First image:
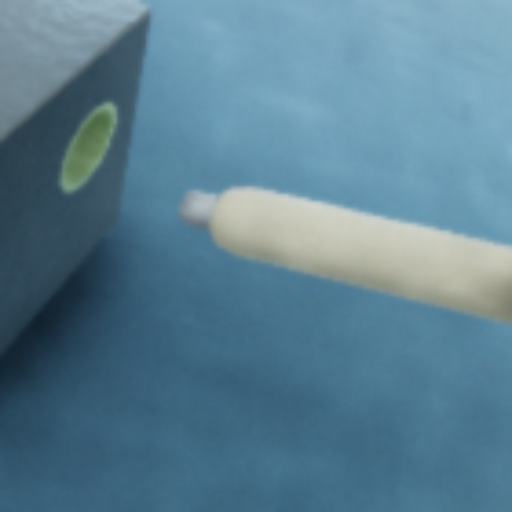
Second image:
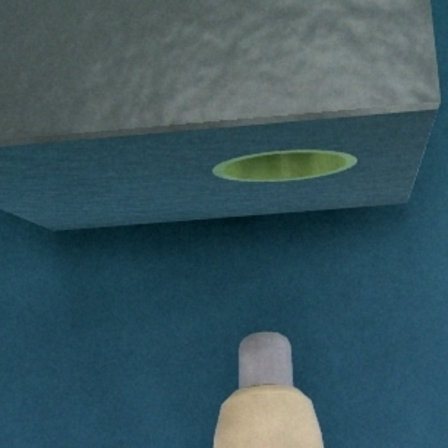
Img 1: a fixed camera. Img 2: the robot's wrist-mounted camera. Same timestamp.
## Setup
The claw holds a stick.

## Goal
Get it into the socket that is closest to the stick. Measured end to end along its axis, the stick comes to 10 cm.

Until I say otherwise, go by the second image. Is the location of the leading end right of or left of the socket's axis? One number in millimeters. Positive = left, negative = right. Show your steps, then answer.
Leading end at (264, 336), socket at (284, 167)
Gap along the axis ≈ 20.5 mm
Pushed straight in, it lands at (254, 168)
Its miss has a component of 30.5 px left
Scale that way ≈ 8.06 px/mm
Offset = 30.5 / 8.06 = 3.8 mm
Answer: 3.8
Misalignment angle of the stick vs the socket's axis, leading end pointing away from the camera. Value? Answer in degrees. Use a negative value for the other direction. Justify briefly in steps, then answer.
If it were straight, the stick would be seen about 89° from end-on
It's seen about 72° from end-on
Its rear end leans 89 - 72 = 17° towards the camera, so its leading end points away from the camera
Answer: 17
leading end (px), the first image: (184, 206)
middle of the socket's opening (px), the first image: (89, 147)
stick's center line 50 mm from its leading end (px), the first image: (450, 269)
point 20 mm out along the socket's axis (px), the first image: (191, 194)
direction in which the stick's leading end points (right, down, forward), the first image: [-0.97, -0.22, 0.10]
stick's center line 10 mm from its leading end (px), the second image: (267, 420)
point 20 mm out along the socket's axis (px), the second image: (295, 329)
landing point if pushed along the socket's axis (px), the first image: (77, 157)
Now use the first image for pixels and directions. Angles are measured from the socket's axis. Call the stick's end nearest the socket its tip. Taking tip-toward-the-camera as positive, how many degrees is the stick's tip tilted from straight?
-12 degrees
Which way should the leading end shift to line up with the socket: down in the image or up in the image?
up
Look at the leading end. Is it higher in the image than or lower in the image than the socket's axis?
lower
